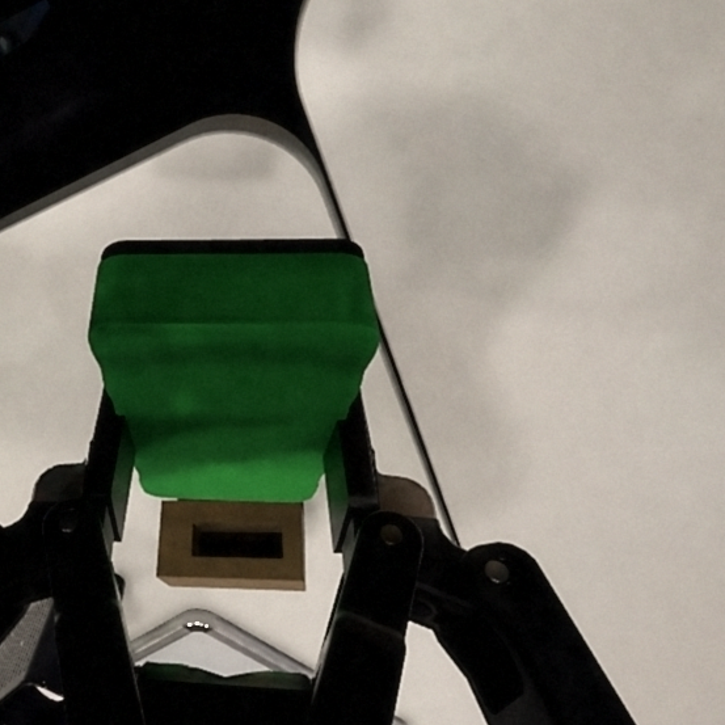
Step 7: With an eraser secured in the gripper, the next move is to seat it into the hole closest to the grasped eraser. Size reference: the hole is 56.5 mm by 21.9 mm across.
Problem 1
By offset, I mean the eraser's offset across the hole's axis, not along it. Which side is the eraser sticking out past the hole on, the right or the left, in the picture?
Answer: right

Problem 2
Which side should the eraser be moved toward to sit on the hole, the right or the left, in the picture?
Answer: left

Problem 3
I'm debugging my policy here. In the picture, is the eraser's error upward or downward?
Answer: Downward

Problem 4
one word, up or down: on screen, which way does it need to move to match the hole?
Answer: up

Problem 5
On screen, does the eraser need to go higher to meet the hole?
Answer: Yes

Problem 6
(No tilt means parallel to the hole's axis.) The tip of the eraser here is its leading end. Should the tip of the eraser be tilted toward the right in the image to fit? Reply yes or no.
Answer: yes

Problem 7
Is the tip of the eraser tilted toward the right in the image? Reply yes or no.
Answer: no
